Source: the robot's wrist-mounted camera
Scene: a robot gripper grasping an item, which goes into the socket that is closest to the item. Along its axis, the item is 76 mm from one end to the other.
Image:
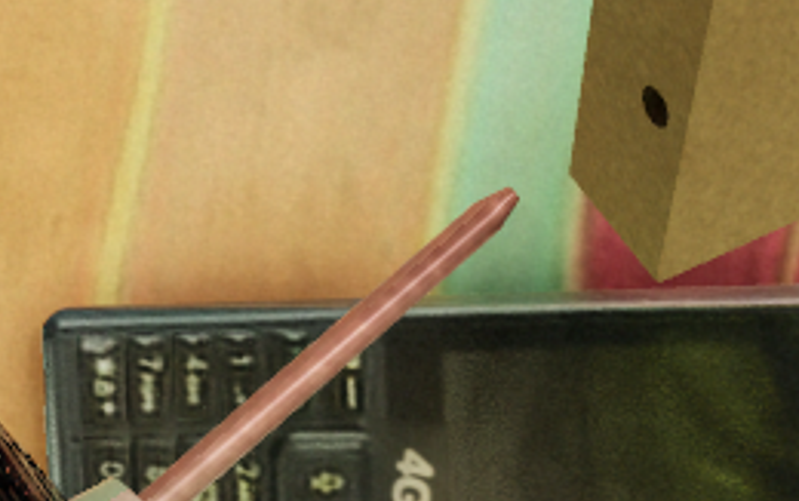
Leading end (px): (512, 193)
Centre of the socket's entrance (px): (655, 107)
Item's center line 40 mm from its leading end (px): (232, 439)
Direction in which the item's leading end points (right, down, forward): [0.72, -0.63, 0.28]
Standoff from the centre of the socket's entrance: 2.05 cm
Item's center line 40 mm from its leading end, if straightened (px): (168, 340)
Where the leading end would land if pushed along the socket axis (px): (673, 125)
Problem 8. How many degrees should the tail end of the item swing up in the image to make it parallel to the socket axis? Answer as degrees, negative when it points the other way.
+17
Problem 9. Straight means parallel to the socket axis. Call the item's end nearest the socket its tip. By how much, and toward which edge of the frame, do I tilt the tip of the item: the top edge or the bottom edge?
17° toward the bottom edge
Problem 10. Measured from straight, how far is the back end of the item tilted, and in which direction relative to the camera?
2°, toward the camera
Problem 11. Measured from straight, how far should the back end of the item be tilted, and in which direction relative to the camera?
2°, away from the camera
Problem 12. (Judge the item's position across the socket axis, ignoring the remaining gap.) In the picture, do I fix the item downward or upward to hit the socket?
Fix it upward in the picture.
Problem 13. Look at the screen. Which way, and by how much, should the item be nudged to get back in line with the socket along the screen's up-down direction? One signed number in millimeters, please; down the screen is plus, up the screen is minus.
-2.6 mm
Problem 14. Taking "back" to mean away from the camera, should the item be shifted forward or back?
back
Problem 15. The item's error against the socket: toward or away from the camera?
Toward
